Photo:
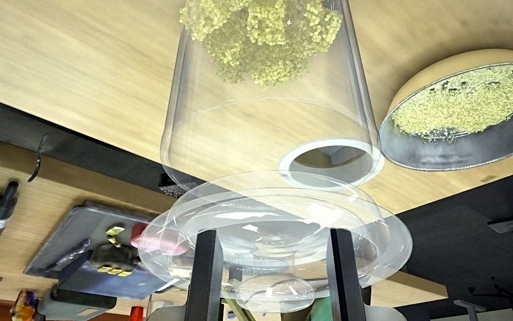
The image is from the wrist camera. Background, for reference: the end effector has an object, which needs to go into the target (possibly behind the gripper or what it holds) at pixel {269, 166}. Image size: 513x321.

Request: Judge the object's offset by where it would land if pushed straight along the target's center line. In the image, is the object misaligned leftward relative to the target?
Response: No
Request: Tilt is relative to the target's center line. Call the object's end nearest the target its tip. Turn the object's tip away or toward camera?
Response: toward
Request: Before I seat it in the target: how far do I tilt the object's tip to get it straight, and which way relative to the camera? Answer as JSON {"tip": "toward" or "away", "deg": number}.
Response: {"tip": "toward", "deg": 3}
